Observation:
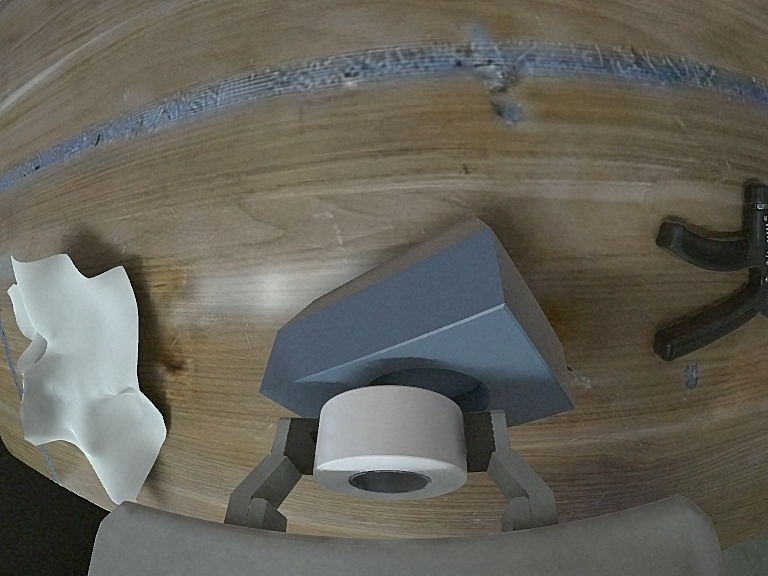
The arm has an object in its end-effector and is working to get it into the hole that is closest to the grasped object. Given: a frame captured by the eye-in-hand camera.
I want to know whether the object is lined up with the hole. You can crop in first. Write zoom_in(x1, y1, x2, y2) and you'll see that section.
zoom_in(200, 170, 550, 520)
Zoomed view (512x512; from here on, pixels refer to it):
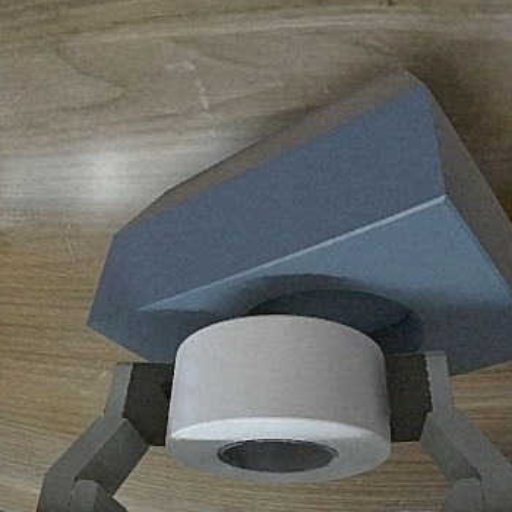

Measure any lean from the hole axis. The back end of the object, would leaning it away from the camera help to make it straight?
Yes

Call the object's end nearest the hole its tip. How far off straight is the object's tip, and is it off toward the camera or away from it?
2°, away from the camera

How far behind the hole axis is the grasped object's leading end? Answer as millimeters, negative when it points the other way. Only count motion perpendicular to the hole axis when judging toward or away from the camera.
-11.5

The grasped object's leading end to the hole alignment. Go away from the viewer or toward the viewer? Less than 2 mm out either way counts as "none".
away

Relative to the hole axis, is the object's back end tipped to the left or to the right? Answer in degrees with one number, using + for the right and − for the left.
3

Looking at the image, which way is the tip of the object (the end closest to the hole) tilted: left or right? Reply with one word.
left
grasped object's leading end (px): [280, 366]
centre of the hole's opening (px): [331, 338]
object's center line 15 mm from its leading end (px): [278, 420]
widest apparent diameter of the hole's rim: 188 px
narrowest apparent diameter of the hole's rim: 86 px
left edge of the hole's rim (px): [238, 333]
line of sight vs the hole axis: 63°
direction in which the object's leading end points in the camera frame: [0.03, -0.70, 0.71]
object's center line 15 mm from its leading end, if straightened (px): [275, 420]
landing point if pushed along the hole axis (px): [284, 317]
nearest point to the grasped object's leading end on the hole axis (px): [330, 385]
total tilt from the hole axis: 4°
